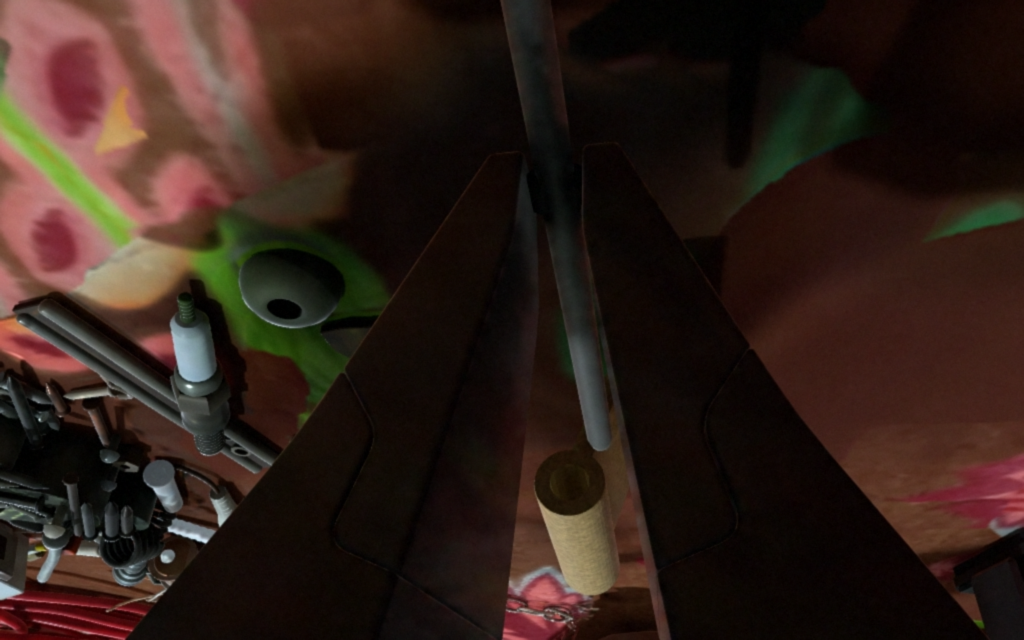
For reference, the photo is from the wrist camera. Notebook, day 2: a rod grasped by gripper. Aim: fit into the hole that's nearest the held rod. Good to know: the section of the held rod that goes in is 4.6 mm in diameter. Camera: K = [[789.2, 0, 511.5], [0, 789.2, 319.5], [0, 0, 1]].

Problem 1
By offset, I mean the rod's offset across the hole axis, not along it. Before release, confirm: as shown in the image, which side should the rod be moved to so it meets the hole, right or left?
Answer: Left
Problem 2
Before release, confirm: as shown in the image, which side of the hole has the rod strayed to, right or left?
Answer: Right
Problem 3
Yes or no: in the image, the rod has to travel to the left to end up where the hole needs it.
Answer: Yes
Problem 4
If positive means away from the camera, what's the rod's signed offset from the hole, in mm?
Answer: -4 mm
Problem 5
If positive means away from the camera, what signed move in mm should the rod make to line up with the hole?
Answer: +4 mm
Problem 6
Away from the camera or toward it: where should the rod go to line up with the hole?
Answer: Away from it
